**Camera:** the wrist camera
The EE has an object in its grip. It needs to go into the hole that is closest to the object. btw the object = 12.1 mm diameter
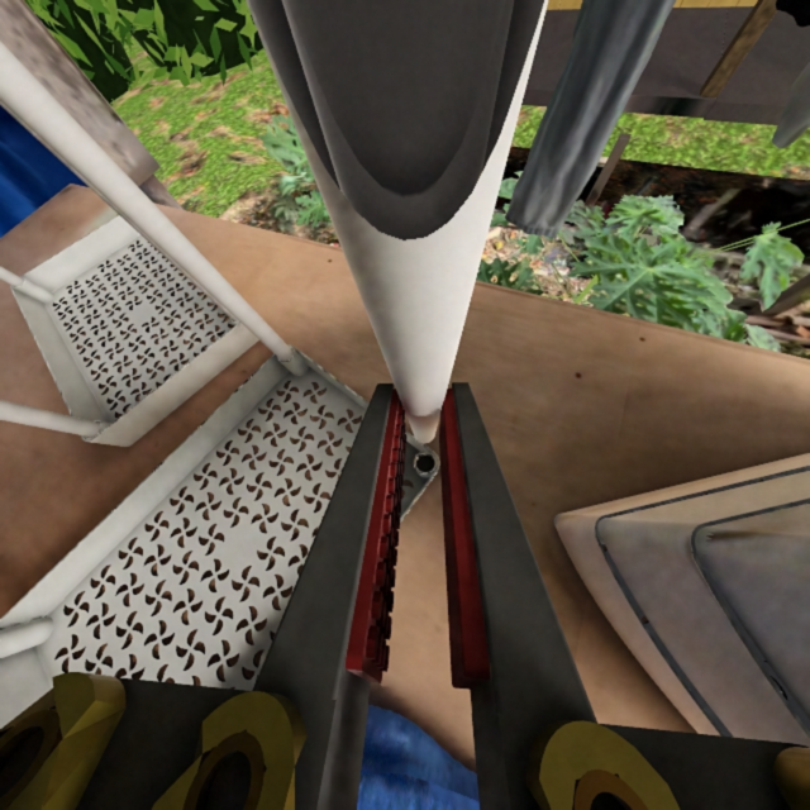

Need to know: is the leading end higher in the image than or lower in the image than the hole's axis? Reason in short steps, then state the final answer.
Leading end at (424, 432), hole at (425, 462)
Gap along the axis ≈ 34.3 mm
Pushed straight in, it lands at (426, 444)
Its miss has a component of 17.6 px up in the image
Scale that way ≈ 1.46 px/mm
Offset = 17.6 / 1.46 = 12.1 mm
Final answer: Higher
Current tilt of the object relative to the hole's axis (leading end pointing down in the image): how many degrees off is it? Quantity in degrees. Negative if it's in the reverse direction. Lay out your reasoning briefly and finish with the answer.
Leading end at (424, 432)
50 mm back along its center line: (423, 414)
If it were straight, that would be at (420, 400)
The difference has a component of 14.3 px down in the image
At about 2.47 px/mm, that's 14.3 / 2.47 = 5.8 mm
Its back end leans asin(5.8 / 50) = 7° that way, so its leading end points up in the image
Final answer: -7
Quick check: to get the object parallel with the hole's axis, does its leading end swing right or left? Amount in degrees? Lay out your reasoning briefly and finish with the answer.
Leading end at (424, 432)
50 mm back along its center line: (423, 414)
If it were straight, that would be at (420, 400)
The difference has a component of 2.8 px right
At about 2.64 px/mm, that's 2.8 / 2.64 = 1.1 mm
Its back end leans asin(1.1 / 50) = 1° that way, so its leading end points left
Final answer: Right, 1°
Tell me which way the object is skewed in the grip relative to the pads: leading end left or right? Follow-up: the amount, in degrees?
0°
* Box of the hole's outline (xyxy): [416, 453, 434, 471]
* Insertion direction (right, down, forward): [0.11, 0.35, 0.93]
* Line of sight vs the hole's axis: 8°
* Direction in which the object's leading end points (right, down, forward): [0.08, 0.24, 0.97]
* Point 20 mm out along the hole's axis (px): (424, 458)
